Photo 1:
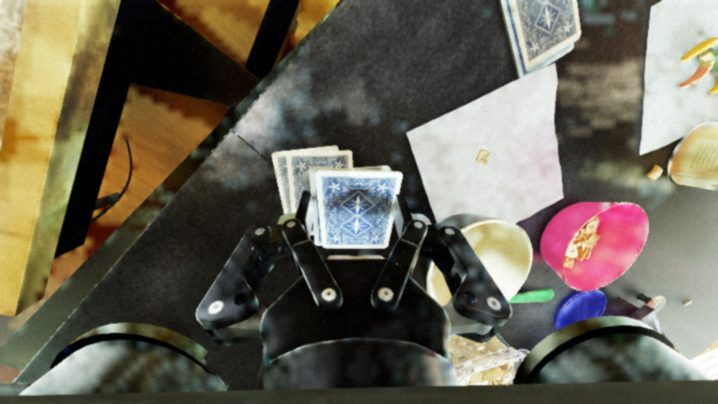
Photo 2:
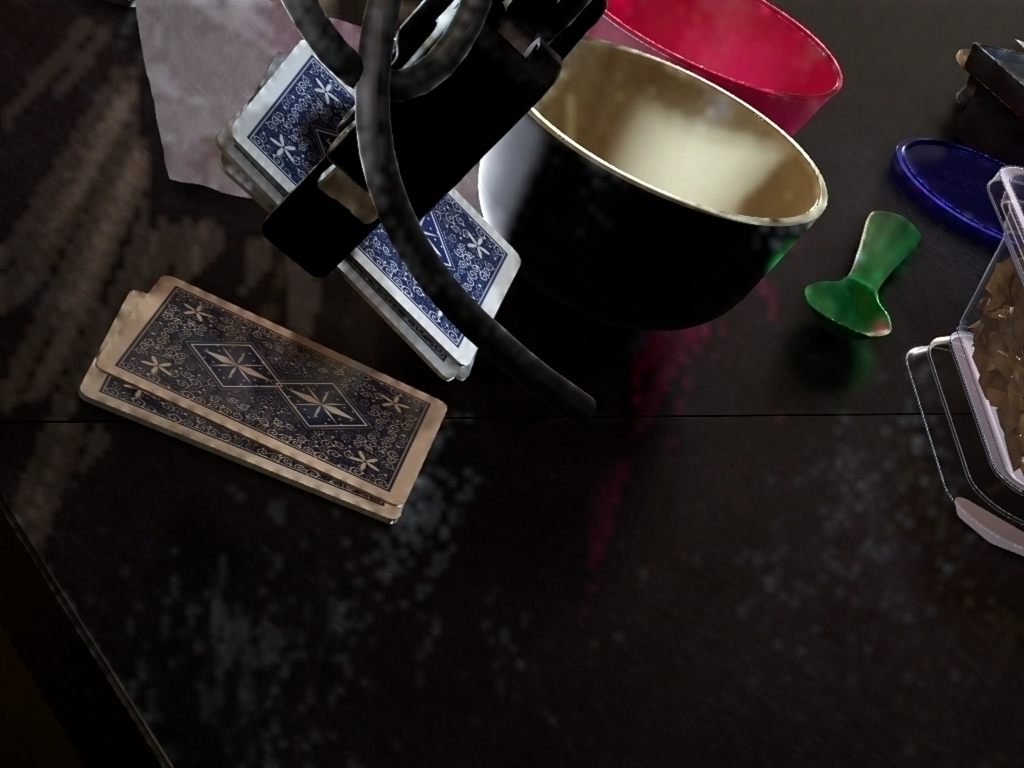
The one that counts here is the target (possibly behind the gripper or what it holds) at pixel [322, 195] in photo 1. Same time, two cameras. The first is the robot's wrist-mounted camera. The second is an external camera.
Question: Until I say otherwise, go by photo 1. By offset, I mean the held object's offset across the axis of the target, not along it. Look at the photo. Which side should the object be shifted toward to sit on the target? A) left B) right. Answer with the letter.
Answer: A
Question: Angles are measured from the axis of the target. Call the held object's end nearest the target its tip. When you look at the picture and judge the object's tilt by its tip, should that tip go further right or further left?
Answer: The tip should go further left.
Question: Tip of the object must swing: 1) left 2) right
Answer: 1
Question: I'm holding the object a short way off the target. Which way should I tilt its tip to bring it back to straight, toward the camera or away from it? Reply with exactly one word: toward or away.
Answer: away
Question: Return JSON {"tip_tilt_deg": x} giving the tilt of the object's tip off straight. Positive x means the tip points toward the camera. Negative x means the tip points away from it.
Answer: {"tip_tilt_deg": 21}
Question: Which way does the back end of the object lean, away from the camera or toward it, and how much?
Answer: Away from the camera, 21 degrees.
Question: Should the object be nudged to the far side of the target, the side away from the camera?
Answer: No
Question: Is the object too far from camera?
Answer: Yes
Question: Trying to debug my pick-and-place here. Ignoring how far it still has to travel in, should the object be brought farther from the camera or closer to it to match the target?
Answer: Closer
